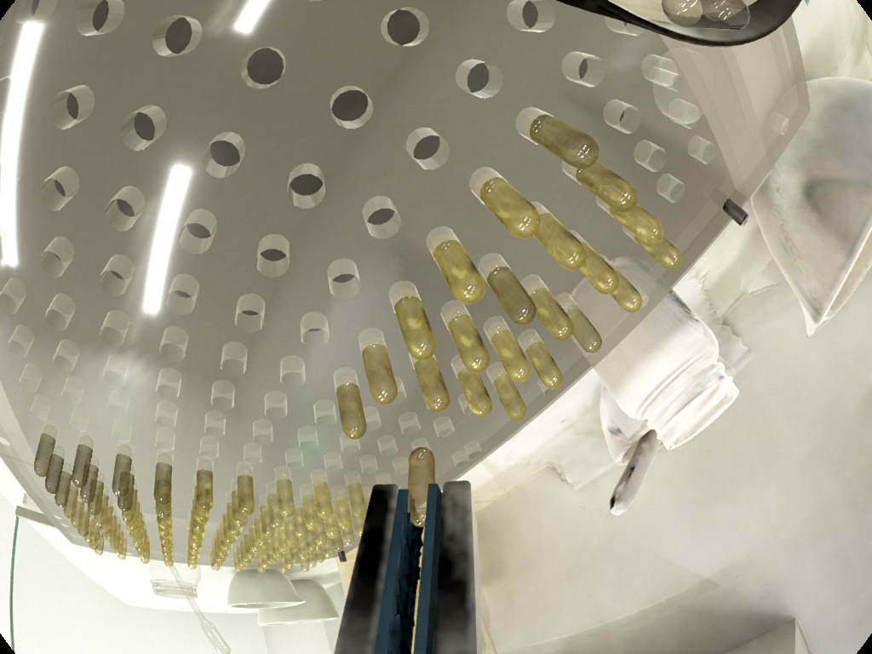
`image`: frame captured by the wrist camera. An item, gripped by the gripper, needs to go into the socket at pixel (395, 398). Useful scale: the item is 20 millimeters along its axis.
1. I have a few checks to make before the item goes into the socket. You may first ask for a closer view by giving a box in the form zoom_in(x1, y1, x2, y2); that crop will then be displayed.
zoom_in(300, 330, 550, 580)
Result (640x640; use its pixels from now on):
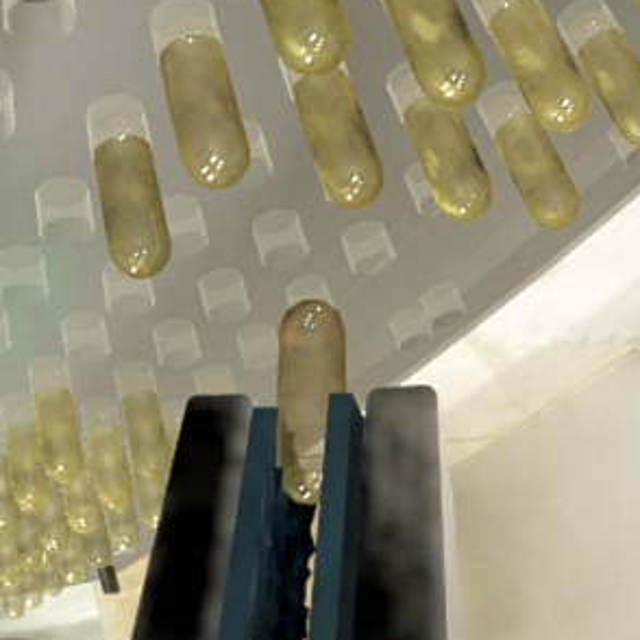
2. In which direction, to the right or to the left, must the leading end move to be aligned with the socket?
Left
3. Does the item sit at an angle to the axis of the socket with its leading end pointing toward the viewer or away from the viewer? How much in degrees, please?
3° away
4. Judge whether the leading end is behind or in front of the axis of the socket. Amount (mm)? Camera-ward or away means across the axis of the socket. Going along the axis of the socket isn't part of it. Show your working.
Leading end at (312, 301), socket at (245, 174)
Gap along the axis ≈ 21.0 mm
Pushed straight in, it lands at (258, 127)
Its miss has a component of 41.1 px toward the viewer
Scale that way ≈ 5.18 px/mm
Offset = 41.1 / 5.18 = 7.9 mm
Answer: 7.9 mm in front
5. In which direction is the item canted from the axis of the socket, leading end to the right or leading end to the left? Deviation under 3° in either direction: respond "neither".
Right
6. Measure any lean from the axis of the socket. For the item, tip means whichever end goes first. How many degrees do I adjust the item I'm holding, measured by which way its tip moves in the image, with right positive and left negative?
-16°
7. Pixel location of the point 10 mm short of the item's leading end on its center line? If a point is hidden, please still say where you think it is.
(312, 401)
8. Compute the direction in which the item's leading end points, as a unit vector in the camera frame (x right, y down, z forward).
[-0.02, -0.71, 0.71]
